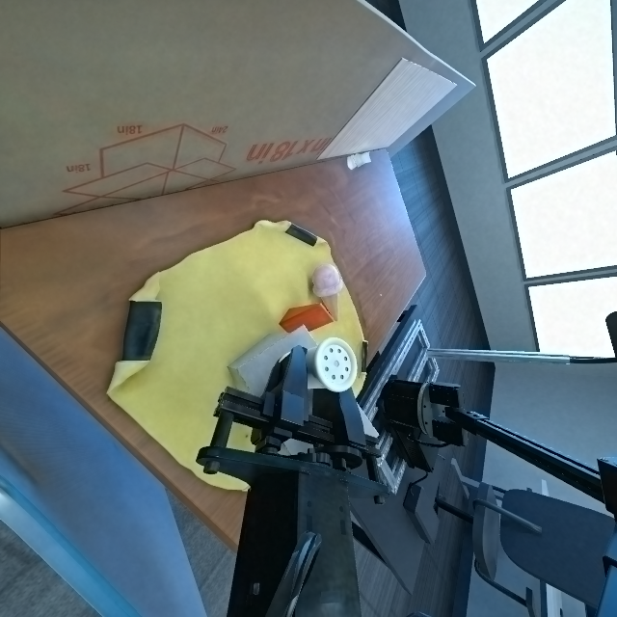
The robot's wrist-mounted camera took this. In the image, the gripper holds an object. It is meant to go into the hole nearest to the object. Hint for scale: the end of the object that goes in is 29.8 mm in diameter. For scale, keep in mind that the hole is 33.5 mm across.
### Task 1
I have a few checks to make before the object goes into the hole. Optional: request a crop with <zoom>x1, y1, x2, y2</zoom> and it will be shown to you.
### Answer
<zoom>240, 310, 360, 430</zoom>
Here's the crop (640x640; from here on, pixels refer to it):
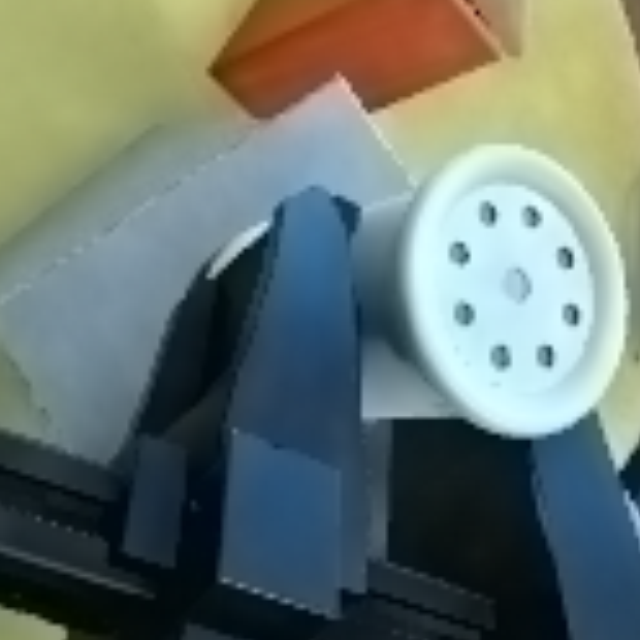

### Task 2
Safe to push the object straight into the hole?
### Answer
No. Swing the object's tail end 20° left and 5° down in the image, pivoting on its leading end. Shift the object 1.9 mm down in the image. Then guide it straight in.

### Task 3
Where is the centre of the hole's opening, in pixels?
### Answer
[290, 341]

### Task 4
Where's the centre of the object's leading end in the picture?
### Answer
[294, 327]

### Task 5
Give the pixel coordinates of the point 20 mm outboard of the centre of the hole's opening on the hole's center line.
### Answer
[316, 342]

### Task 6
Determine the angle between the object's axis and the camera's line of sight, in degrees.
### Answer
30°

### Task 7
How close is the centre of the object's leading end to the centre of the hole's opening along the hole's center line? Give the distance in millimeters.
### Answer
Can't tell exactly when looking along the axis: roughly 0 to 17 mm. A look from the side would settle it.

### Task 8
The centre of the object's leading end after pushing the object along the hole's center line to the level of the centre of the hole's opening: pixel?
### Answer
[286, 328]

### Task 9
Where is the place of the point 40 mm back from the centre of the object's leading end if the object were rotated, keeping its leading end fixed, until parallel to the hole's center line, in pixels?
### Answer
[357, 324]
